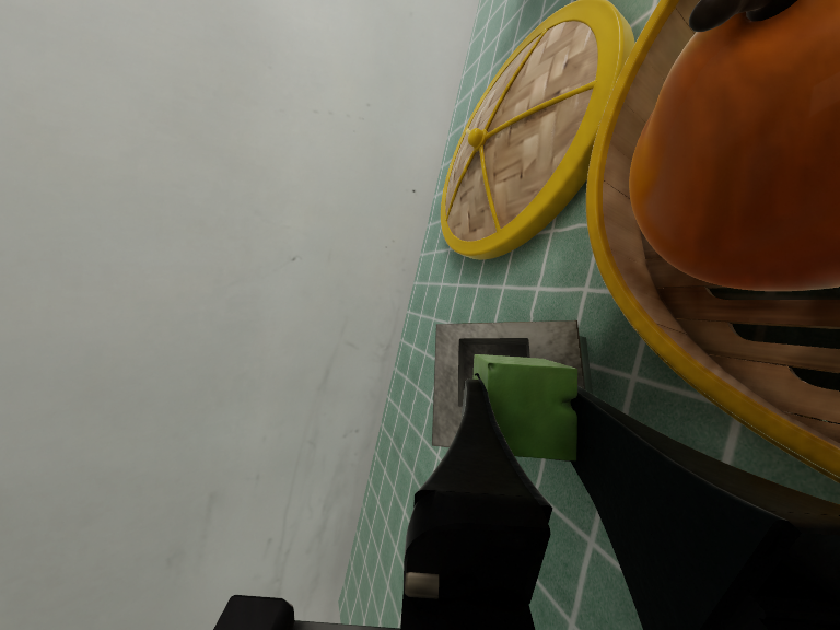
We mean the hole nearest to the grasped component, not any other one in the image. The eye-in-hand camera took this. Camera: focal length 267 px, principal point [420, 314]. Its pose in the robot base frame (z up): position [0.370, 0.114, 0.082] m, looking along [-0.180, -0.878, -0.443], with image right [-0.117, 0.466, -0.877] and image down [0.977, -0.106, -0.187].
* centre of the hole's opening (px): [493, 372]
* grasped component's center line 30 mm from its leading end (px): [532, 410]
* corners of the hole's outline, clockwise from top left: [458, 338], [529, 337], [534, 412], [457, 407]
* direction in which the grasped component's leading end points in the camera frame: [0.01, 0.05, 1.00]
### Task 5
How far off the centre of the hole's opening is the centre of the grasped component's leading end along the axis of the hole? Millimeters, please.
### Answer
Unclear when looking along the axis: roughly 2 to 18 mm. A look from the side would settle it.
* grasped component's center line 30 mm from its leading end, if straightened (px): [507, 390]
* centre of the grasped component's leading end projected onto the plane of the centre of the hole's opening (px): [507, 391]
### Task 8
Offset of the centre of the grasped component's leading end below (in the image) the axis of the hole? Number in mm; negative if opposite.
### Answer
10
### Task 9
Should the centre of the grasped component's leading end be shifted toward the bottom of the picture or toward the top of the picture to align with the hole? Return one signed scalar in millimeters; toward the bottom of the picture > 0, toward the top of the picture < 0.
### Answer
-10
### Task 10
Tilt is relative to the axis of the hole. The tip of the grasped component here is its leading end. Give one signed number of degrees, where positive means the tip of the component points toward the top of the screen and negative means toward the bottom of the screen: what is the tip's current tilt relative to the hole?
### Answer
14
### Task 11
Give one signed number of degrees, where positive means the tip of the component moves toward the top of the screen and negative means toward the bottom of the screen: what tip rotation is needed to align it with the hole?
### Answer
-14
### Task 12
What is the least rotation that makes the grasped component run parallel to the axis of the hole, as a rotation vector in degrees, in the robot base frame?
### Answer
[18, -8, 9]
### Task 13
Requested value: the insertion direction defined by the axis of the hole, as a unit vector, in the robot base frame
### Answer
[0.08, -0.69, -0.72]
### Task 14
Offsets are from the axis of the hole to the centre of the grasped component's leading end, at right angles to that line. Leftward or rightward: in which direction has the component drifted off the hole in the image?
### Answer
Rightward
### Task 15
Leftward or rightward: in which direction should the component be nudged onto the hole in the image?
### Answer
Leftward
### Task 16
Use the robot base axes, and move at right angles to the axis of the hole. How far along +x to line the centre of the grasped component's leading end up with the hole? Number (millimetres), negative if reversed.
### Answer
-9
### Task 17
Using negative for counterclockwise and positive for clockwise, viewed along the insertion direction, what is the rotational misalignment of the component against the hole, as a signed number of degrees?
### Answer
+3°
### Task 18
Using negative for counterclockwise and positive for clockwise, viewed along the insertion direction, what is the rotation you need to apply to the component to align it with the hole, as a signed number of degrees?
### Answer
-3°
